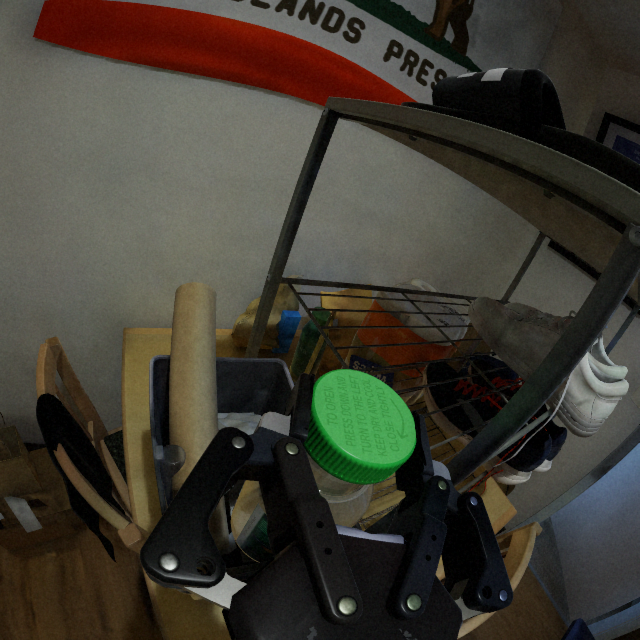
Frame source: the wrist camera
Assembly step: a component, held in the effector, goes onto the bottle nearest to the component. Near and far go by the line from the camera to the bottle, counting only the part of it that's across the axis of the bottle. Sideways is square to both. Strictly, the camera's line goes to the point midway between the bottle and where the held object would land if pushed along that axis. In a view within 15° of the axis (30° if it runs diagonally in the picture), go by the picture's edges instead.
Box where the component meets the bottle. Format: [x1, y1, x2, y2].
[260, 370, 440, 550]
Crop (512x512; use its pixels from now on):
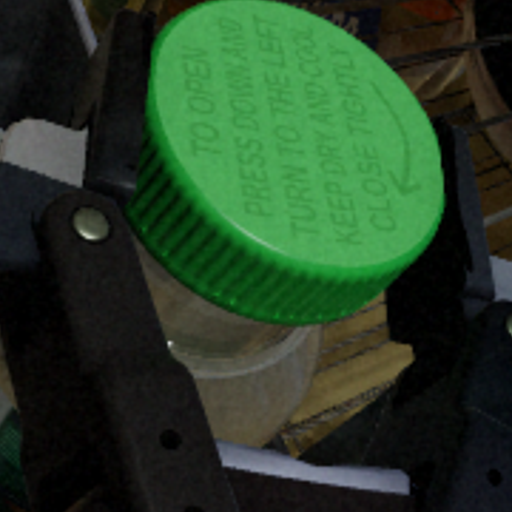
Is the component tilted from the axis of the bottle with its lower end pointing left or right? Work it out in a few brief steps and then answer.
Lower end at (260, 176)
10 mm back along its center line: (287, 145)
If it were straight, that would be at (284, 143)
The difference has a component of 3.9 px right
At about 5.84 px/mm, that's 3.9 / 5.84 = 0.7 mm
Its tail end leans asin(0.7 / 10) = 4° that way, so its lower end points left
Answer: Left
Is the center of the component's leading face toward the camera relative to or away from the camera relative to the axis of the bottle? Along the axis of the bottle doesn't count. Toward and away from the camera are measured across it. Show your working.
Lower end at (260, 176), bottle at (233, 206)
Gap along the axis ≈ 13.3 mm
Pushed straight on, it lands at (231, 216)
Its miss has a component of 8.9 px toward the camera
Scale that way ≈ 3.97 px/mm
Offset = 8.9 / 3.97 = 2.2 mm
Answer: Toward
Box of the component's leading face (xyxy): [101, 47, 400, 327]
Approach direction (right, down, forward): [-0.34, 0.79, 0.51]
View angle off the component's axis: 45 degrees
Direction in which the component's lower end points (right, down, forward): [-0.40, 0.75, 0.52]
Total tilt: 4 degrees
